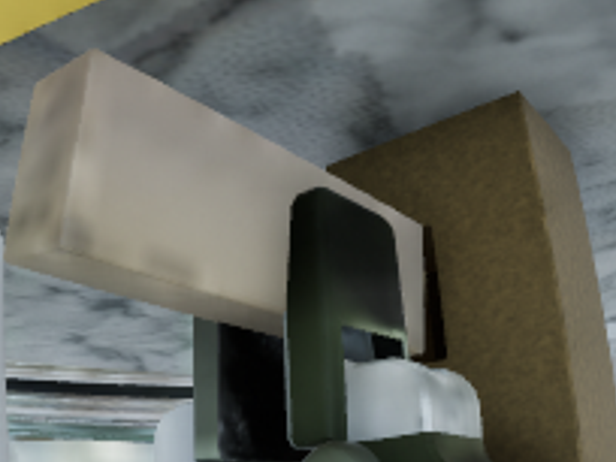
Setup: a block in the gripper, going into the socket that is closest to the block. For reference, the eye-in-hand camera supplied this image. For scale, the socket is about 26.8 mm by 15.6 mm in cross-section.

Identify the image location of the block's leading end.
(393, 292)

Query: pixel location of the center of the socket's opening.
(403, 298)

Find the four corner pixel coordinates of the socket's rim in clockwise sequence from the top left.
(363, 243), (431, 221), (447, 359), (374, 374)

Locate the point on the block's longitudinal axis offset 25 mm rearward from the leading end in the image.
(310, 260)

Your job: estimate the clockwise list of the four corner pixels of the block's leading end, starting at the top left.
(362, 235), (424, 222), (426, 356), (361, 362)

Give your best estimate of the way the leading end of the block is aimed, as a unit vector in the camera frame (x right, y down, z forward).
[0.65, 0.26, 0.72]

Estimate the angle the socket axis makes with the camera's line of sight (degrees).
33

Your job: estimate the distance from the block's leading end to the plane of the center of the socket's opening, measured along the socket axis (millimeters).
1.5

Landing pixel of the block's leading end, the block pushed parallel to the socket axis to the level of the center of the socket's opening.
(397, 294)

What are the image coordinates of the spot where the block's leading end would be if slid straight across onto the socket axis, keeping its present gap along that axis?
(399, 296)

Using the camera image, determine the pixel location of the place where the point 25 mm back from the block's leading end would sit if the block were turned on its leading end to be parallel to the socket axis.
(313, 261)

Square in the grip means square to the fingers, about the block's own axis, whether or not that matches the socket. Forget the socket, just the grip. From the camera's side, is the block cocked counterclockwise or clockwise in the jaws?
clockwise

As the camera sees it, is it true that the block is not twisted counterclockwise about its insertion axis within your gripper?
Yes

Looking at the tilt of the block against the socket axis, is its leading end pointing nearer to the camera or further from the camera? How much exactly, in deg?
2° nearer

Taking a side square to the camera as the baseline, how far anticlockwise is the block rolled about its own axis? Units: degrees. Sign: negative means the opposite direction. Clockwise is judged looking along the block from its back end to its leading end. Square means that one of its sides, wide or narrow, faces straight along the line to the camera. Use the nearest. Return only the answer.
26

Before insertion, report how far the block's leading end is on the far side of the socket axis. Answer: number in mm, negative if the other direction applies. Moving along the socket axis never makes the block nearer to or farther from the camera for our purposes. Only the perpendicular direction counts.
1.6

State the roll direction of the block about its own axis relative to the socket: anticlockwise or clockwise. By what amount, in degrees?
6° clockwise

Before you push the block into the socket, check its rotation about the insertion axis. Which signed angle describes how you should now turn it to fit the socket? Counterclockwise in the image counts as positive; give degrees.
+6°

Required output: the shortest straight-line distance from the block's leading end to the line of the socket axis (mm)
1.7
